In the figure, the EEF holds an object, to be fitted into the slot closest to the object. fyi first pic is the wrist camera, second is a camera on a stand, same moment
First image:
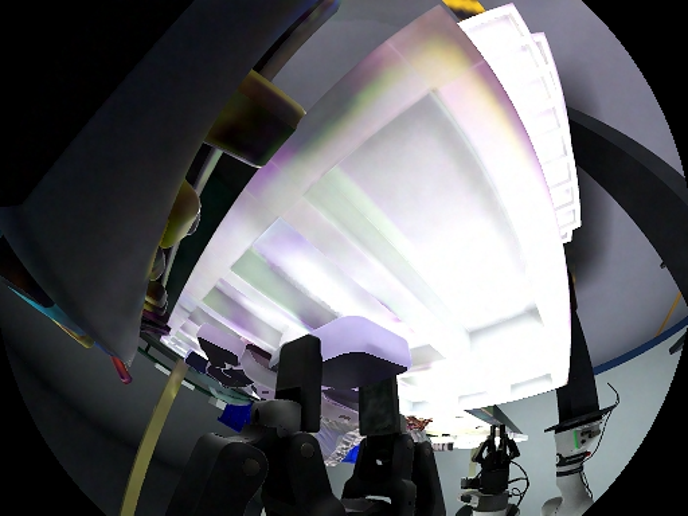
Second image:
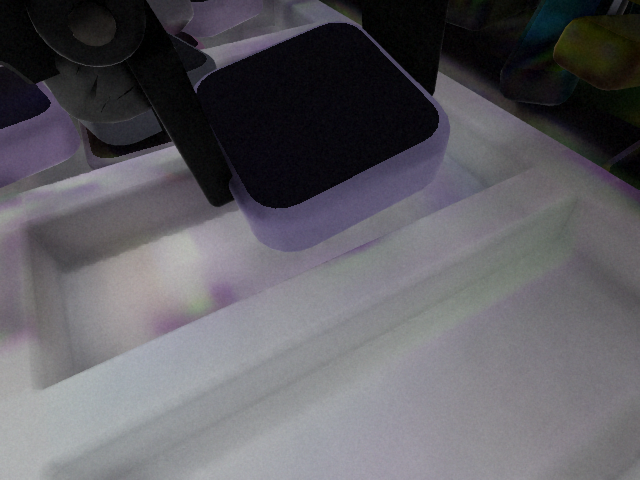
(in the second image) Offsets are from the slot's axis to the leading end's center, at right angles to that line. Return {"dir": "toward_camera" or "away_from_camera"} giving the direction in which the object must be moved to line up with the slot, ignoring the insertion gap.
{"dir": "away_from_camera"}
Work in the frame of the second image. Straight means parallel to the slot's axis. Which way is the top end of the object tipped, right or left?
It's tipped left.
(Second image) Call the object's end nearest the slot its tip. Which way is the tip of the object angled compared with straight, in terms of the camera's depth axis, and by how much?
Away from the camera, 15.0°
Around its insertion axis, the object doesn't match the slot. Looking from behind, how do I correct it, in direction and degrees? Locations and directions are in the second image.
Counter-clockwise by 2.0°
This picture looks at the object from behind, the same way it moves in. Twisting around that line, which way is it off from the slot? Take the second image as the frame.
Clockwise.
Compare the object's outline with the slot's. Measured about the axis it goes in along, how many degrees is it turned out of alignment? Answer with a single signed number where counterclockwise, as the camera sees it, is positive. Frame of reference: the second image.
-2.0 degrees
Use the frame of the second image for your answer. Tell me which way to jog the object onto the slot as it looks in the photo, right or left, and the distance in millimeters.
Left, 7 millimeters
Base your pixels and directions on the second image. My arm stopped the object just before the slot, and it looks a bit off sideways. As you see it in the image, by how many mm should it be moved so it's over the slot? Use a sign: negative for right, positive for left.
+7 mm
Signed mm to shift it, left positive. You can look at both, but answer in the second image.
7 mm
